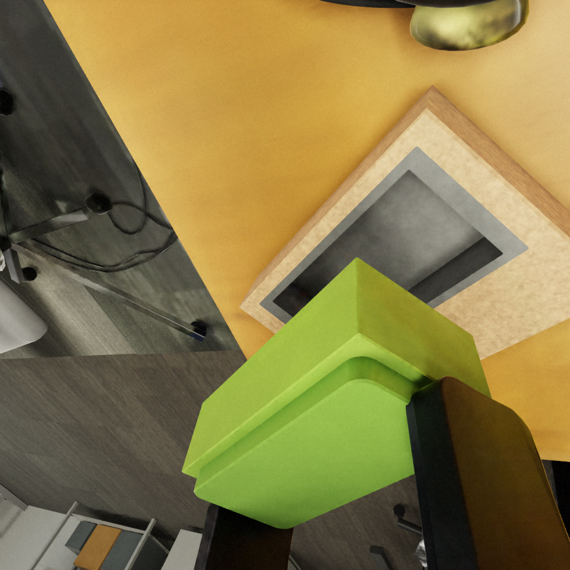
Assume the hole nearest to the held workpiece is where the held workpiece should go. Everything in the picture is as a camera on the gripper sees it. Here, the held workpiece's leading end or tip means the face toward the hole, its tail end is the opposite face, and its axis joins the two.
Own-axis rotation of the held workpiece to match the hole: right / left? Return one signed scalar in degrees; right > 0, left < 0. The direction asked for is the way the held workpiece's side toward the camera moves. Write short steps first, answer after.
Across its leading end, its midline runs from [264, 344] to [369, 401]
Matched to the hole, that would run from [263, 344] to [369, 400]
So it's rolled about 0°
=> 0
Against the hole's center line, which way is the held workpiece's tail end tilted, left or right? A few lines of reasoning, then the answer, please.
Leading end at [319, 374]
20 mm back along its center line: [313, 453]
If it were straight, that would be at [293, 449]
The difference has a component of 20.7 px right
At about 5.0 px/mm, that's 20.7 / 5.0 = 4.1 mm
Its tail end leans asin(4.1 / 20) = 12° that way, so its leading end points left
=> Right
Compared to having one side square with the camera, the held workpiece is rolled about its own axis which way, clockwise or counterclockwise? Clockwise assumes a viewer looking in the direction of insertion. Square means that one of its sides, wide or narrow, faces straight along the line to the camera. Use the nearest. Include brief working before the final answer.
Across its leading end, its midline runs from [264, 344] to [369, 401]
Square to the camera, that would run from [254, 368] to [386, 379]
So it's rolled about 35° clockwise
=> Clockwise
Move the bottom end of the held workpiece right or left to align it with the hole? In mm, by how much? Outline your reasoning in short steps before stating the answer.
Leading end at [319, 374], hole at [370, 281]
Gap along the axis ≈ 39.0 mm
Pushed straight in, it lands at [352, 276]
Its miss has a component of 18.3 px left
Scale that way ≈ 3.33 px/mm
Offset = 18.3 / 3.33 = 5.5 mm
=> Right, 5.5 mm
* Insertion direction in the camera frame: [0.32, -0.61, 0.72]
